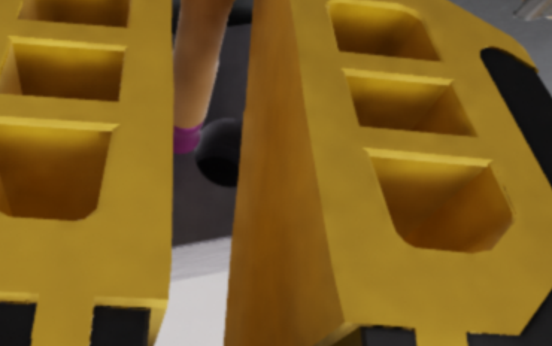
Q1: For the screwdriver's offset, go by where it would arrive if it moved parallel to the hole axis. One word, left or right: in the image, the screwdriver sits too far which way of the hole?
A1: left
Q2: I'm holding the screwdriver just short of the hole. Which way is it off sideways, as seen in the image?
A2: Left.
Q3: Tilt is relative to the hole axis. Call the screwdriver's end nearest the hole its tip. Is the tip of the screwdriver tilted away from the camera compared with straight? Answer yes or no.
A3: no
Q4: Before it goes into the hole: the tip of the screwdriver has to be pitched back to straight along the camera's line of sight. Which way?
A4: Away from the lens
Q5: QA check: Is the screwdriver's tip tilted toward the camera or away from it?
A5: The tip is tilted 13° toward the camera.
